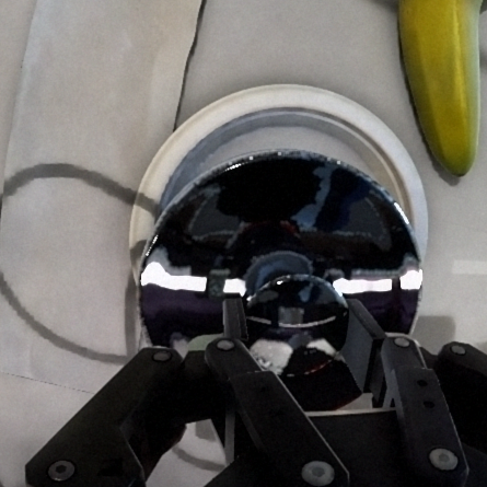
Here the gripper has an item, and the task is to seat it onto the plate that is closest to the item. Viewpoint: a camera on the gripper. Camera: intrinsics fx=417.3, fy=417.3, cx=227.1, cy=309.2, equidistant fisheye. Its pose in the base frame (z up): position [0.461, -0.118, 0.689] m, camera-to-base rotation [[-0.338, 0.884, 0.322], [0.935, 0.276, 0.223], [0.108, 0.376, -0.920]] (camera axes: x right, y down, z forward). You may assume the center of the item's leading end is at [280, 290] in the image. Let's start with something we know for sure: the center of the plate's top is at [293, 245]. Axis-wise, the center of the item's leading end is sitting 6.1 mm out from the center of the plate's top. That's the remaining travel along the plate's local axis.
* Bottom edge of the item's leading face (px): [274, 404]
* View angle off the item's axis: 22 deg
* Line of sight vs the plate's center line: 20 deg
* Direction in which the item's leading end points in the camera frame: [-0.02, -0.39, 0.92]
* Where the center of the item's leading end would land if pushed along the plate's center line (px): [278, 285]
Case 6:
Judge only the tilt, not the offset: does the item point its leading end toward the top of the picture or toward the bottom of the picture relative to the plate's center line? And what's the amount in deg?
1 deg up
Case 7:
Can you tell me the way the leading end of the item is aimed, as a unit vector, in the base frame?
[-0.04, 0.08, -1.00]
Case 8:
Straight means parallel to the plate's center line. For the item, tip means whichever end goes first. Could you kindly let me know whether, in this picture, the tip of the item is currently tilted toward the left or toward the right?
The tip is tilted toward the right.
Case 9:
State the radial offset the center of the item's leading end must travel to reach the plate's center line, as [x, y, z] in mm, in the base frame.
[-21.0, -0.2, 0.0]
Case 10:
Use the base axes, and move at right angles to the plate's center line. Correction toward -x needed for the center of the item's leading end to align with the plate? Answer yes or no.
Yes
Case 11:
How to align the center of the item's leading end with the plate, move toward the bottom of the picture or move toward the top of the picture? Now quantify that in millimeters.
19.8 mm up
